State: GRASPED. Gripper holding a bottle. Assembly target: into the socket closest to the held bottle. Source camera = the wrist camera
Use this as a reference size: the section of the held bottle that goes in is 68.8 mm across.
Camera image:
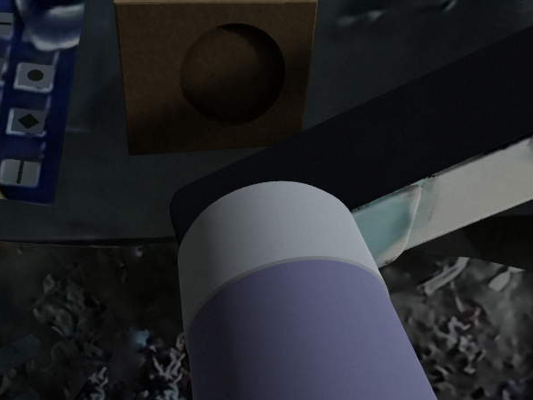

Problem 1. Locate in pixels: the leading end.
(265, 242)

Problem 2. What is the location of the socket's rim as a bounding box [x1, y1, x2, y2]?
[179, 23, 284, 126]

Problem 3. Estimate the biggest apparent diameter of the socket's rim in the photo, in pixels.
108 px

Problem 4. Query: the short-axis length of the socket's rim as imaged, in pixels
100 px

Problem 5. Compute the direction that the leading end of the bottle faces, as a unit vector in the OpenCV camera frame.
[-0.18, -0.65, 0.74]

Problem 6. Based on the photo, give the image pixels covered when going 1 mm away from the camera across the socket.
1.4

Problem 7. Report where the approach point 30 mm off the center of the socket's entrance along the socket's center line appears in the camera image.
(242, 96)

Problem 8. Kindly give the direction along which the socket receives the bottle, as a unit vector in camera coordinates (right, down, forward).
[-0.21, -0.56, 0.80]

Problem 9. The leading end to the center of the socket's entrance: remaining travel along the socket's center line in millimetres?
164.9 mm

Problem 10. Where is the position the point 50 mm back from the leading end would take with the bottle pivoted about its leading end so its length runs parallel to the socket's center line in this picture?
(303, 346)

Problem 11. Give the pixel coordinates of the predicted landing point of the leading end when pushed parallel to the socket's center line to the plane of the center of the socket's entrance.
(205, 78)

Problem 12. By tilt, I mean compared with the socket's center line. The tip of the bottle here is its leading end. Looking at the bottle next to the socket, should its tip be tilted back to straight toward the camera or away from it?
Its tip should be tilted back away from the camera.

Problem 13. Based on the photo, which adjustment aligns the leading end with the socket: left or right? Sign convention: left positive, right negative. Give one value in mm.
-17.0

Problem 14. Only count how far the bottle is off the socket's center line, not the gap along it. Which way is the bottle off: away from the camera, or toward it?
toward

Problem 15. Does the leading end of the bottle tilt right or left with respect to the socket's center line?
Right

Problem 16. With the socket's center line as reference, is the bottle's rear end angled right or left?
Left

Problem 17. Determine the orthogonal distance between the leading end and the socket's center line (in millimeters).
18.4 mm
